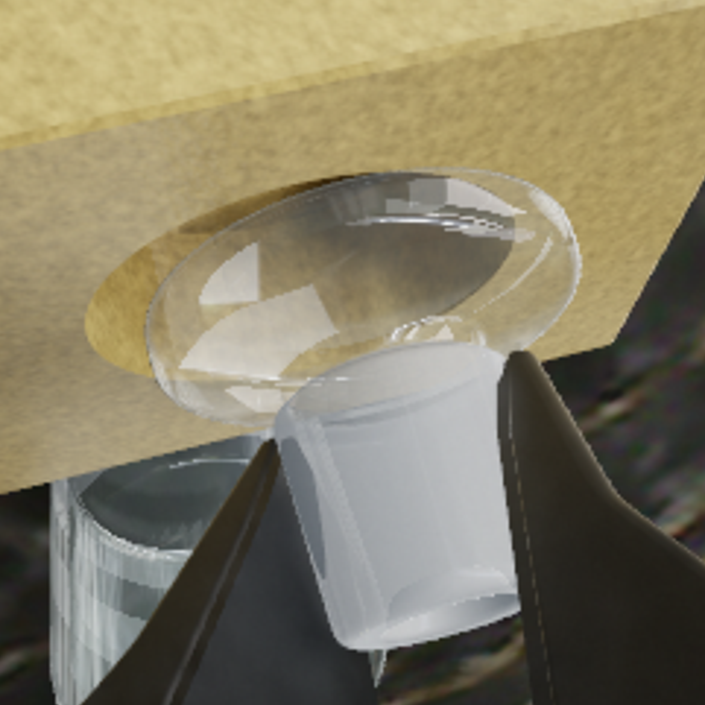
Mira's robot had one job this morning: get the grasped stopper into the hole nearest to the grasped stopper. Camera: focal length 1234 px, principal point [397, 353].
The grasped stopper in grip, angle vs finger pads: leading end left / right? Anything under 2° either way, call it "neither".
neither

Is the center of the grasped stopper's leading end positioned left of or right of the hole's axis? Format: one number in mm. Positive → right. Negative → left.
4.7

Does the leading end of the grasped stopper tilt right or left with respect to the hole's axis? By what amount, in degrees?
0°

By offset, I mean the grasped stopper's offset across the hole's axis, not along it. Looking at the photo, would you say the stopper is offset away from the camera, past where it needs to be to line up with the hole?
No

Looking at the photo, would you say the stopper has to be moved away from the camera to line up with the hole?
Yes

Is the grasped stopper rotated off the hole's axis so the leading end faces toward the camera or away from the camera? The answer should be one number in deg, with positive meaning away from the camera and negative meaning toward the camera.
1

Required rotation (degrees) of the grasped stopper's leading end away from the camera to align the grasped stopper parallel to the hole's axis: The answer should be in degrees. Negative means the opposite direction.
-1
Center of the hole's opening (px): [306, 290]
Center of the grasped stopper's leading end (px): [357, 280]
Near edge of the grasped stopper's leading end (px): [332, 173]
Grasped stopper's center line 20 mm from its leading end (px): [417, 492]
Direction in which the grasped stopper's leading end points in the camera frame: [-0.26, -0.89, 0.36]
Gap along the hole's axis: 2.1 mm
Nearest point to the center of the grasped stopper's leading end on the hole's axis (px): [312, 311]
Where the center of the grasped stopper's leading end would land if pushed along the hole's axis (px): [351, 258]
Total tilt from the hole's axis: 1°
